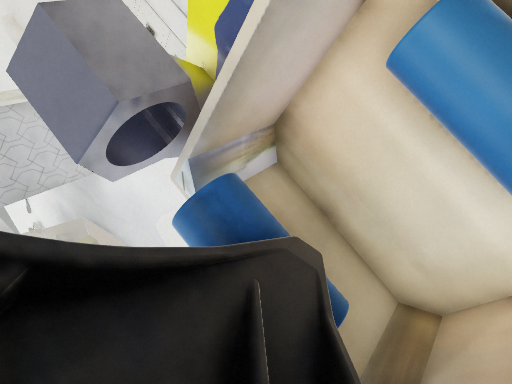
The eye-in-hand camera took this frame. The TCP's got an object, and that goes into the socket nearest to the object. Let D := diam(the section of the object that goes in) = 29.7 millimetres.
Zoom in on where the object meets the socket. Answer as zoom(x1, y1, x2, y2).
zoom(50, 40, 290, 280)
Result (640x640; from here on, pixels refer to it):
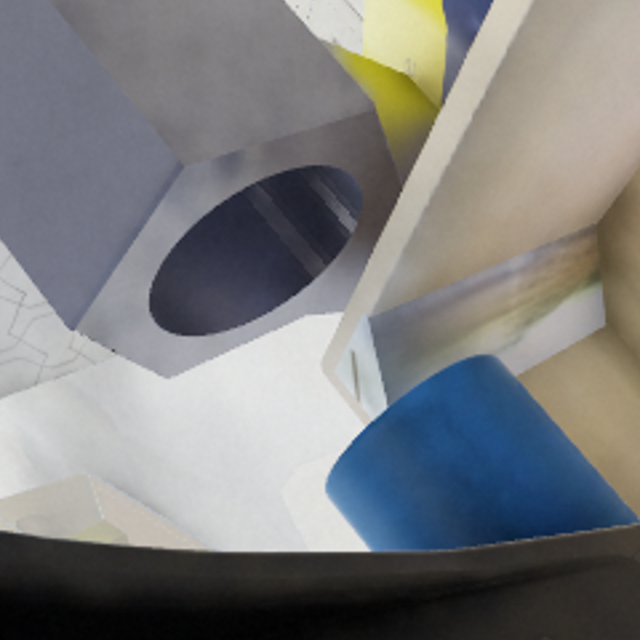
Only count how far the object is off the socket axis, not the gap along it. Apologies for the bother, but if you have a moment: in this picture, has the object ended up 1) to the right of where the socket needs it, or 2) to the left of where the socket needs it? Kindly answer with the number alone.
1
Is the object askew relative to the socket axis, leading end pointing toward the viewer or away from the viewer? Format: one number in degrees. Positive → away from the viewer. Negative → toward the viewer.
1
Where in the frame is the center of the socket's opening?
(263, 255)
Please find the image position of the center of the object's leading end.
(411, 422)
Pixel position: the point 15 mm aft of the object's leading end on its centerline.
(481, 506)
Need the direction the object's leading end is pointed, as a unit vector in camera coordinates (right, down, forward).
[-0.65, -0.75, 0.16]
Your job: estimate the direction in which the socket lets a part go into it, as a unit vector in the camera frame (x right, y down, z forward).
[-0.64, -0.75, 0.15]
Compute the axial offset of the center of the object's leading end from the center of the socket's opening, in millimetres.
32
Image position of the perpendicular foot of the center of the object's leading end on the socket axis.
(402, 426)
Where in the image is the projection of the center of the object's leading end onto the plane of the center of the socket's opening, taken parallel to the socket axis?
(273, 254)
